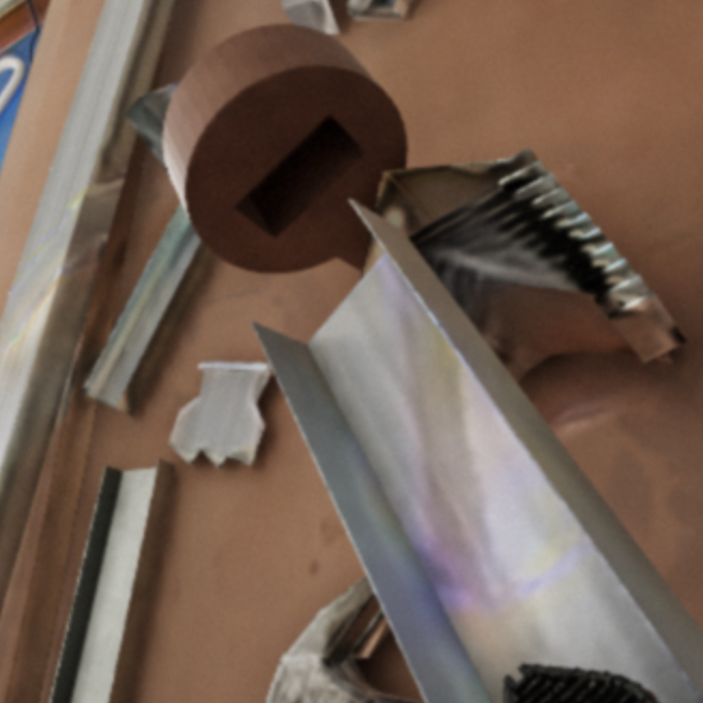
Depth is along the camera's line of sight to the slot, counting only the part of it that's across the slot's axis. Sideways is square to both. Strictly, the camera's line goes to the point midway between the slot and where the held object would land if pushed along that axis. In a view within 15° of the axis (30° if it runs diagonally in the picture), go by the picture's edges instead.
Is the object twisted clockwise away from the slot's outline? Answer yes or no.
No
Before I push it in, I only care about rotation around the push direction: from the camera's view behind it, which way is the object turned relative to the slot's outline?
Counterclockwise
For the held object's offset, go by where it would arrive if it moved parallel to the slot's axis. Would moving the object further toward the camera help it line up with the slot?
No
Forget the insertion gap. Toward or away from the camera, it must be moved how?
Away from the camera
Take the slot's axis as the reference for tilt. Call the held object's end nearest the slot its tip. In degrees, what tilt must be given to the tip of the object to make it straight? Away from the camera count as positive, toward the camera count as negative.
-2.0°
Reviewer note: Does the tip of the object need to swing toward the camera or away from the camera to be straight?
The tip needs to swing 2.0° toward the camera.
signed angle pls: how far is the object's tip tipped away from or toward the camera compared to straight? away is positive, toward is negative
+2.0°
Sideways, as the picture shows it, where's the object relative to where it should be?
Too far left
